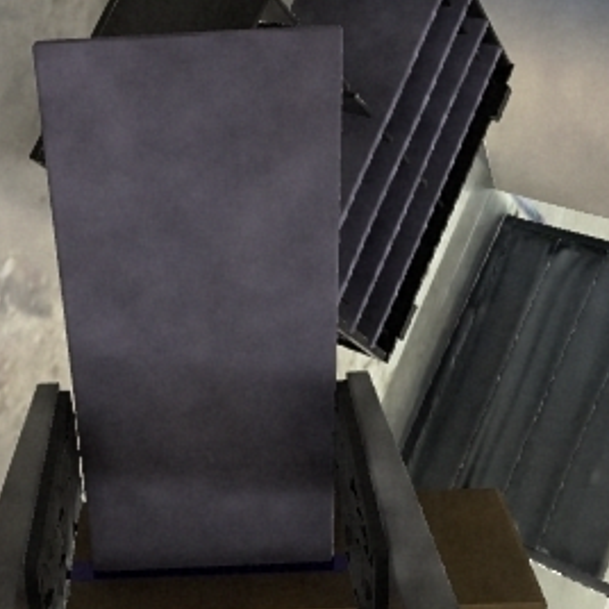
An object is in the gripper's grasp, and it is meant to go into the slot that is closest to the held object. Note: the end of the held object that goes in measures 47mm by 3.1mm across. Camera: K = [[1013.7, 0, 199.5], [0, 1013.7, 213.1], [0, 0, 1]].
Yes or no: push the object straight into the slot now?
Yes. It's lined up and straight, so slide it straight in.
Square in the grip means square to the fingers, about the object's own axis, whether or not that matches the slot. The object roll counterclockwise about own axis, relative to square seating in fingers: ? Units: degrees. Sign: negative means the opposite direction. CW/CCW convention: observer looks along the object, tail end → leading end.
1
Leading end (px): (213,563)
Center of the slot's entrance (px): (213,566)
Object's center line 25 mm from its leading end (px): (208,463)
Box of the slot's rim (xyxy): [91, 555, 334, 578]
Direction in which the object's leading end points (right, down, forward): [0.04, 0.90, 0.43]
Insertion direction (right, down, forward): [0.04, 0.90, 0.42]
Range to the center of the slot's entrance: 21.2 cm
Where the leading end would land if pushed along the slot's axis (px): (213,566)
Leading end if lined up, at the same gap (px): (213,563)
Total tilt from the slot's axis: 1°
